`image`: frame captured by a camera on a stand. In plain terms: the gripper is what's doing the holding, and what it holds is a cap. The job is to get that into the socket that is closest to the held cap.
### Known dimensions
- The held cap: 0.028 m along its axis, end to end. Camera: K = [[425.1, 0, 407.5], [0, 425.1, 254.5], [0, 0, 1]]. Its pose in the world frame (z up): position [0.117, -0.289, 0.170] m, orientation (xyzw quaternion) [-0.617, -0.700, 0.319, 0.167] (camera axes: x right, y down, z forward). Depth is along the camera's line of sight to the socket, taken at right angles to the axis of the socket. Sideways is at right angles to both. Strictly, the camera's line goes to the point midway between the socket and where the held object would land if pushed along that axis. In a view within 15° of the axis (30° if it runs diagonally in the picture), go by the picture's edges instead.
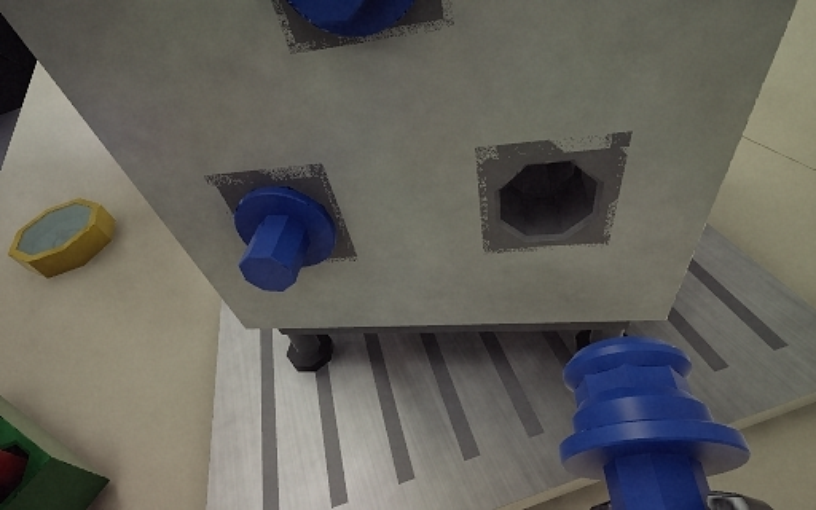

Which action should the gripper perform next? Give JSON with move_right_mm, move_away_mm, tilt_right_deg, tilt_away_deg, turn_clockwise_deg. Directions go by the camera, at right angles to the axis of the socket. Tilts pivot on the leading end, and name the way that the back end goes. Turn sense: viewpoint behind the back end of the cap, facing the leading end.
{"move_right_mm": -6.0, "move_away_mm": -7.4, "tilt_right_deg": 0, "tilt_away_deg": -6, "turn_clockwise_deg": 0}
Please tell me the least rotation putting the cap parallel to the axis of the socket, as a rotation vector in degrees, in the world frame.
[1, -5, -2]
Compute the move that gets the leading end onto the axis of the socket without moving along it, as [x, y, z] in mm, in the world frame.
[0.4, -7.7, 5.6]
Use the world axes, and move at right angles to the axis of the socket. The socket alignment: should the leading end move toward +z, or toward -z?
+z
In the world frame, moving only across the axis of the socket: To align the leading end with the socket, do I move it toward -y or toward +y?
-y
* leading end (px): [620, 358]
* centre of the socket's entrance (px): [546, 204]
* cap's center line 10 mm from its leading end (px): [638, 422]
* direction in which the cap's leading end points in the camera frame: [0.05, -0.78, 0.63]
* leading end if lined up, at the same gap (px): [573, 338]
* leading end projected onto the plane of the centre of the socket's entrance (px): [582, 222]
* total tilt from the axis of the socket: 6 degrees
